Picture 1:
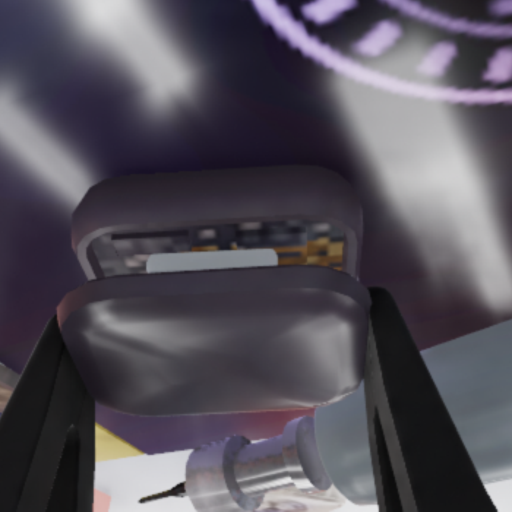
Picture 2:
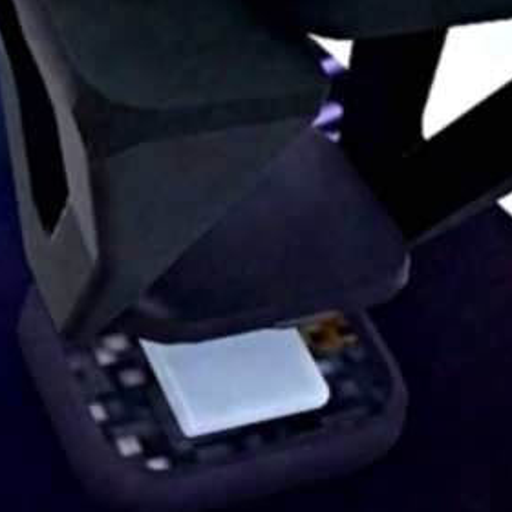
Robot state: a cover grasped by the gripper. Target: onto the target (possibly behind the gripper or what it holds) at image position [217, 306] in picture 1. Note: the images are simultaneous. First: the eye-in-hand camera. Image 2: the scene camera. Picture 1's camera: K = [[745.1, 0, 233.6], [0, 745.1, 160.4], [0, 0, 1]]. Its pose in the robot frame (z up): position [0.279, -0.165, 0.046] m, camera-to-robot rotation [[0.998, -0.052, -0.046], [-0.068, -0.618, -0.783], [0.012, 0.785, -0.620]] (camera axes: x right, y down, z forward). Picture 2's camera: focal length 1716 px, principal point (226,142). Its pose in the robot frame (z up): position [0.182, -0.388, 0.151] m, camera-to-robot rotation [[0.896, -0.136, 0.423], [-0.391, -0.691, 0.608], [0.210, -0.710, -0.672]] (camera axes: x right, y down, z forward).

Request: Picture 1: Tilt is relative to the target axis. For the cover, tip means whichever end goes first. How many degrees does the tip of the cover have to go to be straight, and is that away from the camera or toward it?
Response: 5°, toward the camera
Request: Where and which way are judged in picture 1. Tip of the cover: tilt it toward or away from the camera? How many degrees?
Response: Toward, 5°
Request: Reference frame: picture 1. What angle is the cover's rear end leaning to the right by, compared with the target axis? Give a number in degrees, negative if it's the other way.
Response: 0
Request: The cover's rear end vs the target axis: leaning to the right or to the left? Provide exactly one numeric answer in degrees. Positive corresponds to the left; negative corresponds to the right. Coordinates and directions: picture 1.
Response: 0
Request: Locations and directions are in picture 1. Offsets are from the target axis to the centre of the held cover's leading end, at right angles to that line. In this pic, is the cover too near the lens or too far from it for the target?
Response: Too near
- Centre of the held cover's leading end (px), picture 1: (219,339)
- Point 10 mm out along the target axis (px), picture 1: (217,364)
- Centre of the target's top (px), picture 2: (225,333)
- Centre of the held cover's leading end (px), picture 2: (221,229)
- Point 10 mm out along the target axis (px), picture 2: (242,281)
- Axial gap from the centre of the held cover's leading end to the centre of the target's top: 9.8 mm
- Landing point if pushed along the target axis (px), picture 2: (206,280)
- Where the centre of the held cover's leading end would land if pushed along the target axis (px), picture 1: (219,279)
